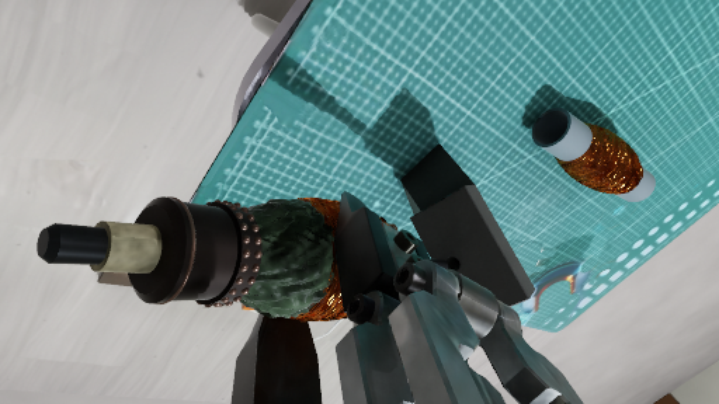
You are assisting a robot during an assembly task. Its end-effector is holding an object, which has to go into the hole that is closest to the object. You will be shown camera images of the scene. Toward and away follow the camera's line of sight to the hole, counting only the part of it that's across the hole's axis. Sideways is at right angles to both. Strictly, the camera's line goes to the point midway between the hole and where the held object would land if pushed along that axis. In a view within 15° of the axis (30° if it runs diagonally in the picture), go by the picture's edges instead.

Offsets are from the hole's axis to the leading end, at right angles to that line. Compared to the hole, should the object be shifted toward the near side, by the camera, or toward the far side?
Toward the near side, 4 mm.

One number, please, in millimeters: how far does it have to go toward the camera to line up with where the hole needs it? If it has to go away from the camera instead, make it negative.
+4 mm

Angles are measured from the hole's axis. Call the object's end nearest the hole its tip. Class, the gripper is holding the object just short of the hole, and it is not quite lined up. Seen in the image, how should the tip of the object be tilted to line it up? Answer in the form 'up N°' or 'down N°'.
up 13°
